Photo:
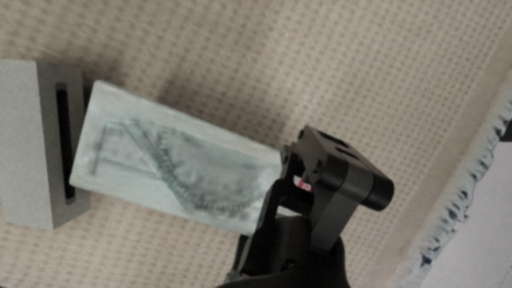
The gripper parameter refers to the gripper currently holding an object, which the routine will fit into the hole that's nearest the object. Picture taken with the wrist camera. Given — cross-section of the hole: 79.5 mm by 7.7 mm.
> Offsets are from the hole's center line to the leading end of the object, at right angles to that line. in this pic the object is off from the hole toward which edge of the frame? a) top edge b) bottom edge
a
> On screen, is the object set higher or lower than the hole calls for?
higher
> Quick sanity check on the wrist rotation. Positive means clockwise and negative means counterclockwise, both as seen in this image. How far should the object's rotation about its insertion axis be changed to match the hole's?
3.7°
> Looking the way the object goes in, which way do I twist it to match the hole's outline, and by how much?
Clockwise, 3.7°
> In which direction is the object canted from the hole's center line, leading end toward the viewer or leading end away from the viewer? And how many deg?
toward, 22.8°
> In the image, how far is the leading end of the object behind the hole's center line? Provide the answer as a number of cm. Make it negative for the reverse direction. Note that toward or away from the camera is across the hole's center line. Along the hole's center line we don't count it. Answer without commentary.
-0.9
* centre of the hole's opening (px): (66, 146)
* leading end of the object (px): (82, 134)
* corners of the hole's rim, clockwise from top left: (55, 89), (66, 89), (75, 196), (65, 200)
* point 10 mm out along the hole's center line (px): (78, 147)
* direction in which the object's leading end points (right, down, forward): [-0.91, -0.36, -0.22]
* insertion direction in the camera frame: [-0.98, -0.11, 0.15]
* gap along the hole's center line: 2.0 cm
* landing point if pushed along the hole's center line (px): (56, 131)
